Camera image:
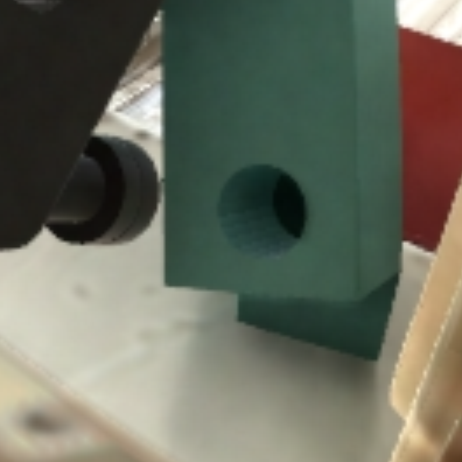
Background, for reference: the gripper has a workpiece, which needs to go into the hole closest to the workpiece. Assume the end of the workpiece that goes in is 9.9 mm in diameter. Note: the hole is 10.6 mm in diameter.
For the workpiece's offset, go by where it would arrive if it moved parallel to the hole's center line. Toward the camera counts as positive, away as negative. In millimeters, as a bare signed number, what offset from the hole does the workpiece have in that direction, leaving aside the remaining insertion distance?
-5.9
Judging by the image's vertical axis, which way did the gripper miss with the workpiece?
Up
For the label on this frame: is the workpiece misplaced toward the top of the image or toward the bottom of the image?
Top
